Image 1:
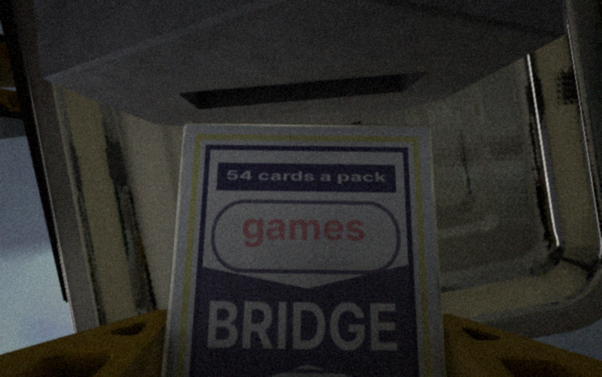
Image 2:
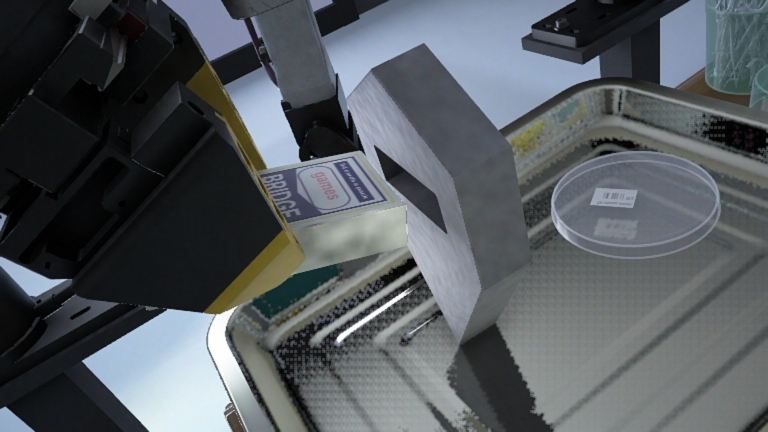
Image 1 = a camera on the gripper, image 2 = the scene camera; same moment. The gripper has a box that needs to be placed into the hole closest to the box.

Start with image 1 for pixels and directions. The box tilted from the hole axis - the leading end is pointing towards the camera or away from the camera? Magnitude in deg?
away, 14.8°
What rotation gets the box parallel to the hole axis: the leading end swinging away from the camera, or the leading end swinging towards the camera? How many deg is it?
towards, 14.8°
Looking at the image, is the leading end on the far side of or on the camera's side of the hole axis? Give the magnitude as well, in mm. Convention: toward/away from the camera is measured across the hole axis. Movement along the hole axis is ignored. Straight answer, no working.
camera's side, 2.5 mm
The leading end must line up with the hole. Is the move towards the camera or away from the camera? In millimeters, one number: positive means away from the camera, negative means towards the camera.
+2.5
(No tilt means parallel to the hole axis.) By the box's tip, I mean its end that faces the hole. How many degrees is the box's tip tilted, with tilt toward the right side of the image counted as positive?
5.4°
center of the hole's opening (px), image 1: [302, 92]
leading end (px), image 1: [306, 136]
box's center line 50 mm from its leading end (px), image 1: [303, 356]
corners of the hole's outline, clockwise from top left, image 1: [177, 93], [429, 71], [403, 91], [199, 109]
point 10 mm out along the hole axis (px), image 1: [306, 132]
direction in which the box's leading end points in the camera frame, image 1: [0.01, -0.97, 0.23]
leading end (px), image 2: [383, 194]
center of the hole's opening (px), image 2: [408, 186]
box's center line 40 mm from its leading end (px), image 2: [290, 215]
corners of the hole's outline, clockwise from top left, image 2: [373, 143], [436, 194], [448, 235], [385, 180]
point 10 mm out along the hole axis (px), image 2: [388, 197]
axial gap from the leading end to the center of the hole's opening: 11.4 mm
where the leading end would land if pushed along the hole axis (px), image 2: [406, 181]
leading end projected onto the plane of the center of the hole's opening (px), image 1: [302, 90]
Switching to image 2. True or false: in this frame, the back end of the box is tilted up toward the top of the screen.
True
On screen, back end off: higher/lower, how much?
Higher, 15.4°
